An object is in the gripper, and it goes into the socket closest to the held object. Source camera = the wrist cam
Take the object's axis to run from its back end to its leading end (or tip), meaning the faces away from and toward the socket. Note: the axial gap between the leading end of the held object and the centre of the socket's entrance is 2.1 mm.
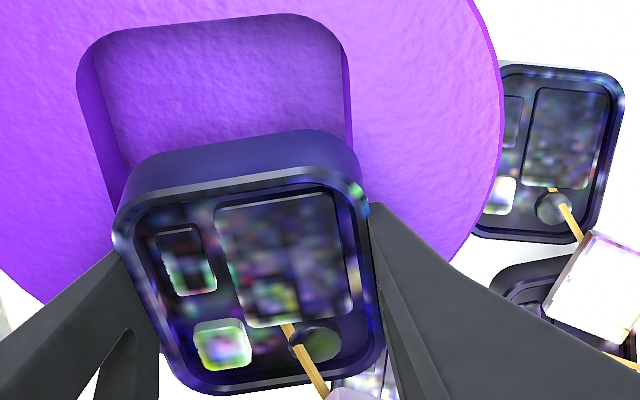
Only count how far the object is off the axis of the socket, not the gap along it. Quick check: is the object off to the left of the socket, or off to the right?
It's off to the right.
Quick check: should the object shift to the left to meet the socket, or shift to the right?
It should shift to the left.
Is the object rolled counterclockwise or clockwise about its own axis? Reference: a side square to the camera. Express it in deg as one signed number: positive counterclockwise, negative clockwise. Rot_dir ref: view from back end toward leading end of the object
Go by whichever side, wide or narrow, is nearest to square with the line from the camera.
12
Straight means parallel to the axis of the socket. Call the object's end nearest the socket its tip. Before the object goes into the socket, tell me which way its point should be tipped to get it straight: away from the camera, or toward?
Away
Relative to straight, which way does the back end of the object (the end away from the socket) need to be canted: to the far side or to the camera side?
Camera side
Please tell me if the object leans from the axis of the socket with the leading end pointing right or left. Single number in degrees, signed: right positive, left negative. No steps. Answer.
1
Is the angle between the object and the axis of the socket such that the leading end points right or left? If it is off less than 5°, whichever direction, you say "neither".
neither
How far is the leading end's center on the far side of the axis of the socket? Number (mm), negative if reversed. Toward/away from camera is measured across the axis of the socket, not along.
15.9
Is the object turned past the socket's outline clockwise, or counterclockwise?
counterclockwise
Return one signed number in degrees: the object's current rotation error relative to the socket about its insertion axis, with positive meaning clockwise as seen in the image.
-4
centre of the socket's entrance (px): (230, 169)
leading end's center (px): (262, 250)
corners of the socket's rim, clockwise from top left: (57, 35), (345, 6), (359, 270), (141, 295)
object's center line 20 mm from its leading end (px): (260, 333)
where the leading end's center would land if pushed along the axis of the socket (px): (261, 243)
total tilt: 3°
